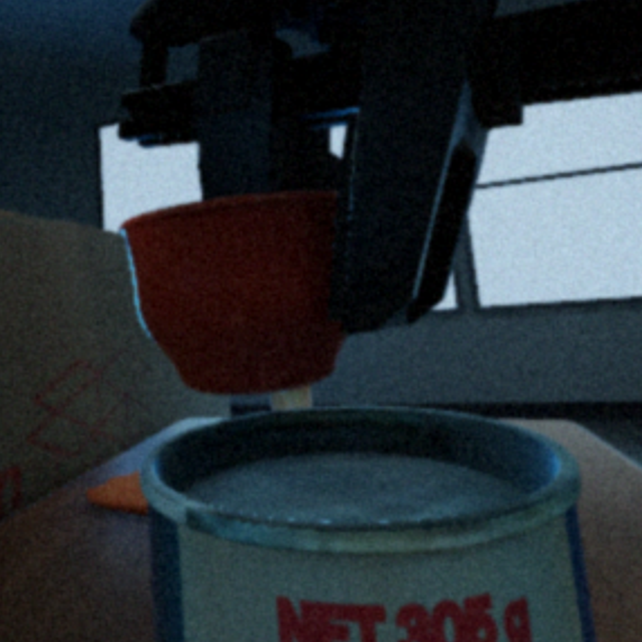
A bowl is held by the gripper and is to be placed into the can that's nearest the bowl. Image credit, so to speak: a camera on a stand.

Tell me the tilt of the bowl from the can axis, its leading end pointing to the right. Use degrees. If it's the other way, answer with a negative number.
+1
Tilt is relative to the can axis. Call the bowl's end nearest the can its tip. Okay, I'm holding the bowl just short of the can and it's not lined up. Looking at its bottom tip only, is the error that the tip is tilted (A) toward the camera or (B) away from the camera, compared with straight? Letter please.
B
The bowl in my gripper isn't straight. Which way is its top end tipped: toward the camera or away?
Toward the camera.
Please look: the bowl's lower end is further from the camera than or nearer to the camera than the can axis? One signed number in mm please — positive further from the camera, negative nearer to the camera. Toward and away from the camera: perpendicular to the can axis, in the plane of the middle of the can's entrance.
+11.4
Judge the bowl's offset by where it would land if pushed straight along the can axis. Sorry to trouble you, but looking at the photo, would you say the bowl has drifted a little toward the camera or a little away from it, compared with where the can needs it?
away
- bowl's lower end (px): (259, 381)
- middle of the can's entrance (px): (338, 444)
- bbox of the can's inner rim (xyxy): [155, 407, 555, 520]
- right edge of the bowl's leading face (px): (335, 375)
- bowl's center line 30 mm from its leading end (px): (242, 225)
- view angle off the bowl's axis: 79°
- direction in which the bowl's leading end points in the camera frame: [0.10, 0.99, -0.08]
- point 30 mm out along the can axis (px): (320, 260)
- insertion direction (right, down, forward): [0.07, 0.99, -0.12]
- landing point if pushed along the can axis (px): (263, 430)
